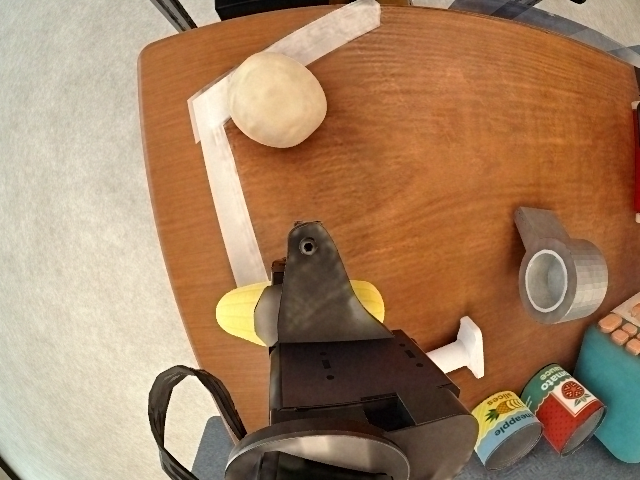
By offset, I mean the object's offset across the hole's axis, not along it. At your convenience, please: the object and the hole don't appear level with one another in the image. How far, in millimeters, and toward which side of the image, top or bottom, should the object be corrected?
Toward the top, 11 mm
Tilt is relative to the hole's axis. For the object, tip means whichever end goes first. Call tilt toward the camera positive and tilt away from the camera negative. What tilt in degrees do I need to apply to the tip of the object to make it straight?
-11.3°
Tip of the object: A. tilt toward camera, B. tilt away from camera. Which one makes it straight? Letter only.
B
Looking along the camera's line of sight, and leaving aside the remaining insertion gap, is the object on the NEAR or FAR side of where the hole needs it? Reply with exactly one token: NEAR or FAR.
FAR
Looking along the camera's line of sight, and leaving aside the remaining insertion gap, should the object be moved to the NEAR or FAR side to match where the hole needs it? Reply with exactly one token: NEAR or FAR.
NEAR
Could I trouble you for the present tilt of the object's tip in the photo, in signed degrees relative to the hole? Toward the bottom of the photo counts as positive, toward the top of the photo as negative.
-2.8°
